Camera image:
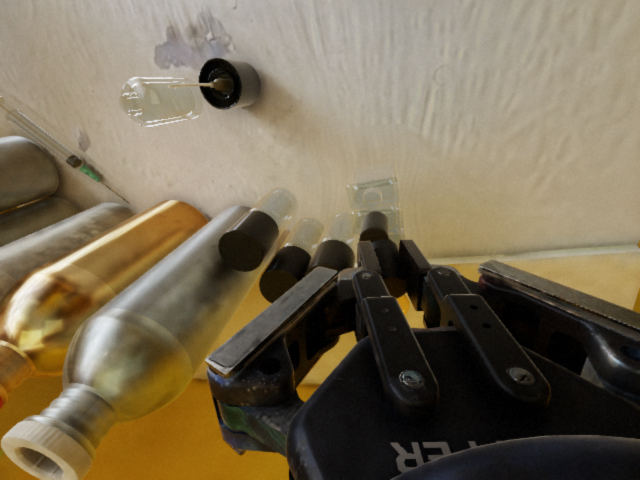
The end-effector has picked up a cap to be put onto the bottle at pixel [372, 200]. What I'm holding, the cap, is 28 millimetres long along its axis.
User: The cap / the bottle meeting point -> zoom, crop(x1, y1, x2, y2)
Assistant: crop(300, 160, 470, 330)
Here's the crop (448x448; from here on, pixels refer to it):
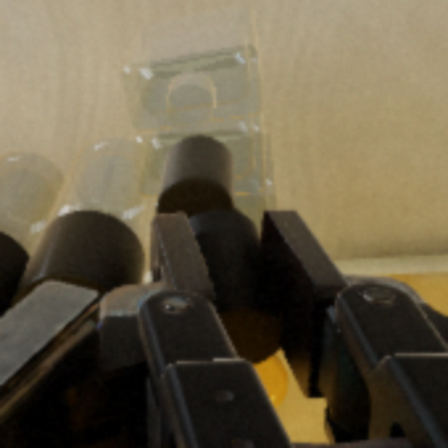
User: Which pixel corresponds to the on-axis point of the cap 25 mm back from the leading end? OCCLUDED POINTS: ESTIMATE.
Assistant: x=234, y=331
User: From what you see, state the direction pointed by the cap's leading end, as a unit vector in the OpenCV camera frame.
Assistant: [-0.01, -0.68, 0.74]
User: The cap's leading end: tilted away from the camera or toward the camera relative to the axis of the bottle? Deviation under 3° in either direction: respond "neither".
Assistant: toward
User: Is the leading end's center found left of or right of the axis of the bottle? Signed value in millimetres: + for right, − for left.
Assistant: +8.3
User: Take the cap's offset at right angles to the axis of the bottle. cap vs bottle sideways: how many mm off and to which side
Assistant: 8.3 mm, right
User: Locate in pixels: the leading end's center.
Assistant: x=214, y=241
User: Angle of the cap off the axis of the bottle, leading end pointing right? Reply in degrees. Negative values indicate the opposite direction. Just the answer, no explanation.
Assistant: -12
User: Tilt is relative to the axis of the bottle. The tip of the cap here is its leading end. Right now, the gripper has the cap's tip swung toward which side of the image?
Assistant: Left
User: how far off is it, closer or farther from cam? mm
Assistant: farther, 16.7 mm
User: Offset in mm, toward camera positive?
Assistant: -16.7 mm
